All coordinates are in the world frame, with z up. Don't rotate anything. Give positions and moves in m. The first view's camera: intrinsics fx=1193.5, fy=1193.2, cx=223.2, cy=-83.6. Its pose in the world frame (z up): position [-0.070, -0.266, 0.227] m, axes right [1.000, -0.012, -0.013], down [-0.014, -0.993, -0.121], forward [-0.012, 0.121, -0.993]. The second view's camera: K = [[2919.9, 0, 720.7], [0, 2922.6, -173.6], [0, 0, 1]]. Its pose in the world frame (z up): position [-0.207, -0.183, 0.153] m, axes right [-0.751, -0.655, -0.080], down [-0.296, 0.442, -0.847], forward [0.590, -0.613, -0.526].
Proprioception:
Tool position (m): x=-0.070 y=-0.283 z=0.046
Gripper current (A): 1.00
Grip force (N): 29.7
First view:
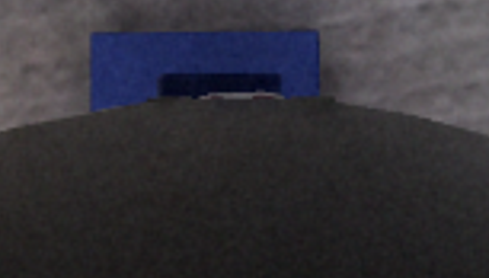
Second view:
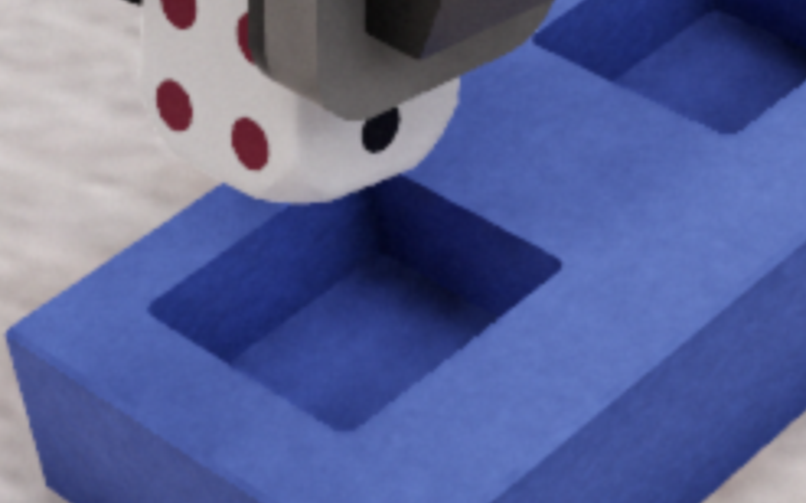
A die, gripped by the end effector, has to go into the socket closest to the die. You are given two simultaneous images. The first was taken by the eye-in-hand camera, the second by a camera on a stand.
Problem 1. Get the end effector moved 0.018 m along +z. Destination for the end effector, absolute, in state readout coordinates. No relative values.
x=-0.070 y=-0.283 z=0.064
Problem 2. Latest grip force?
29.7 N
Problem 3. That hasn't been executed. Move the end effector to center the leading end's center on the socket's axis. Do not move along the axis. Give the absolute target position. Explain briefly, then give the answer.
Now at x=-0.070 y=-0.283 z=0.046
Move by x=-0.003 y=0.000 z=0.000
x: -0.070 - 0.003 = -0.073
y: -0.283 + 0.000 = -0.283
z: 0.046 + 0.000 = 0.046
Answer: x=-0.073 y=-0.283 z=0.046
